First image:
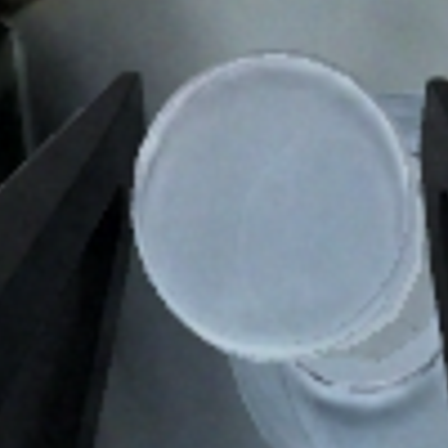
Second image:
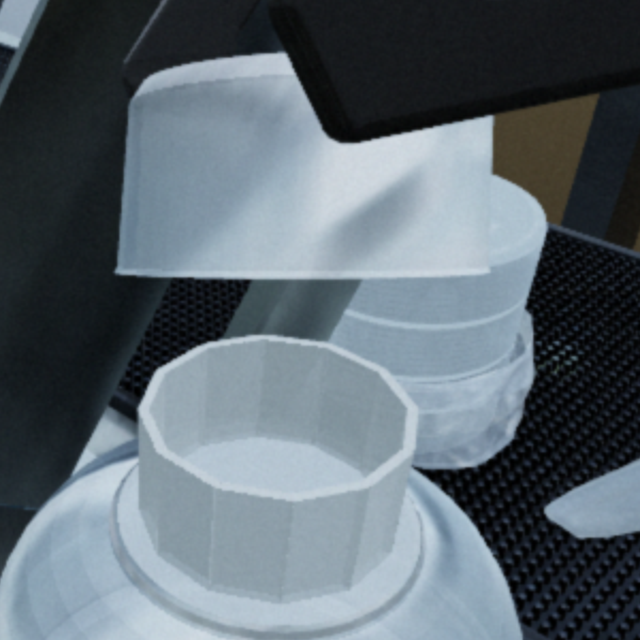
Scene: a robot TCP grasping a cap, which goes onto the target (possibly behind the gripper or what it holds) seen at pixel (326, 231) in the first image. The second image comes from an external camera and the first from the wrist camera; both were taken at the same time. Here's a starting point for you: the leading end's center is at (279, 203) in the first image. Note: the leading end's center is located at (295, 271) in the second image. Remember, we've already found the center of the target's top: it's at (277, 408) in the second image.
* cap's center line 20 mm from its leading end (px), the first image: (282, 187)
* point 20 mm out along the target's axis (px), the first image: (282, 202)
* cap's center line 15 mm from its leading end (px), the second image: (300, 135)
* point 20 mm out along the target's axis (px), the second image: (292, 269)
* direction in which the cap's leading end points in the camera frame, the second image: [0.01, 0.97, 0.25]
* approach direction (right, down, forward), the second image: [0.01, 0.76, 0.66]
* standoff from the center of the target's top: 20 mm
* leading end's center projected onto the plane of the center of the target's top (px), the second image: (280, 410)
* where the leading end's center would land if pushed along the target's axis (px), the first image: (323, 232)
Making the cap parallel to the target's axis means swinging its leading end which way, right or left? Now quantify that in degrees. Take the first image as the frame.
right, 24°
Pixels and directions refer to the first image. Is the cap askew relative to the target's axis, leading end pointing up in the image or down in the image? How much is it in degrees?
up, 9°
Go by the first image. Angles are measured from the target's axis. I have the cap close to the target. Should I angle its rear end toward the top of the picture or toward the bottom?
Top
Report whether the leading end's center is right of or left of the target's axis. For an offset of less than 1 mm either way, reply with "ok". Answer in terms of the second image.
ok
